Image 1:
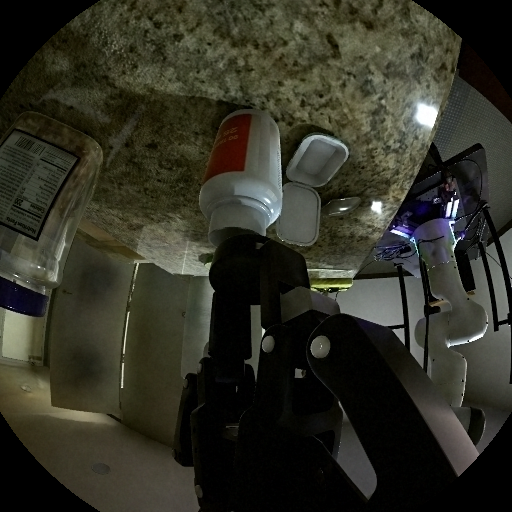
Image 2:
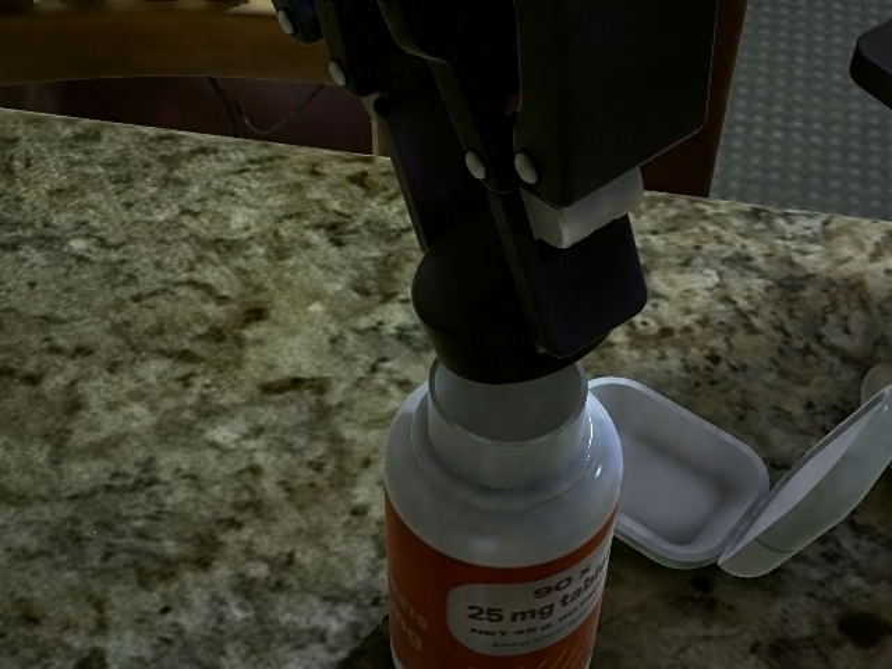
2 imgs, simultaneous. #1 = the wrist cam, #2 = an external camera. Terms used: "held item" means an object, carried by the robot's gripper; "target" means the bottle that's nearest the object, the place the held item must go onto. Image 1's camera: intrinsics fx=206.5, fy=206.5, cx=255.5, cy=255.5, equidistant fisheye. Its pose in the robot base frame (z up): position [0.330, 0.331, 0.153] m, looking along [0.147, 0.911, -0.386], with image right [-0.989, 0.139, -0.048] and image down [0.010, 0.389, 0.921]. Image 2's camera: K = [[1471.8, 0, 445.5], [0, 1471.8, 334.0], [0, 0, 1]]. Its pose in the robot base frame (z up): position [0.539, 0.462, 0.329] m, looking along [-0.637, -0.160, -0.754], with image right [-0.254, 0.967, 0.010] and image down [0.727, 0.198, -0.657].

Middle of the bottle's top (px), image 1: (236, 241)
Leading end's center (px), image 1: (251, 263)
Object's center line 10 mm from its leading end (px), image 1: (249, 277)
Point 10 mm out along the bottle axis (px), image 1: (234, 258)
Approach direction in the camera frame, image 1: [0.05, -0.92, 0.39]
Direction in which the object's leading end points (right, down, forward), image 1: [0.05, -0.71, 0.71]
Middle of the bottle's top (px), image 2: (507, 382)
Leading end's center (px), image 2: (529, 313)
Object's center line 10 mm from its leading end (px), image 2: (513, 275)
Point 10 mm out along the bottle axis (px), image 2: (509, 350)
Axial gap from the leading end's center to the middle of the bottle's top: 11.9 mm
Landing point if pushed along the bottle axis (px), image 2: (526, 352)
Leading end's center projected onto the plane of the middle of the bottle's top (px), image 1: (252, 242)
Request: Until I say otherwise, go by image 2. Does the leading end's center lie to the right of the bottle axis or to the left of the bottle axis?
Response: Right
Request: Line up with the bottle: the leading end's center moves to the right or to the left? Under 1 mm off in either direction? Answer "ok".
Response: Left
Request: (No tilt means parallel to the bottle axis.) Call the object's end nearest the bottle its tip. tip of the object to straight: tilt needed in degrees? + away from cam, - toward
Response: +7°
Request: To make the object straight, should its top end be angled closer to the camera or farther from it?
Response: It should be angled closer to the camera.
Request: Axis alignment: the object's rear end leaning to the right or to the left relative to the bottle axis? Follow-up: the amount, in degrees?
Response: 21° left
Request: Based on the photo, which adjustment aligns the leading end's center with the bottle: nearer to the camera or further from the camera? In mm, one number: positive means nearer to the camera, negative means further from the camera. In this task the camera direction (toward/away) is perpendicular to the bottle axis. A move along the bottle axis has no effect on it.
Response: 8.2
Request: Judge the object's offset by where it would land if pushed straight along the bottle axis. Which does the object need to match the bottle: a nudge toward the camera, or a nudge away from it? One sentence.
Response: It needs a nudge toward the camera.
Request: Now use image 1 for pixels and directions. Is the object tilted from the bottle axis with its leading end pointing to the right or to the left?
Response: Right
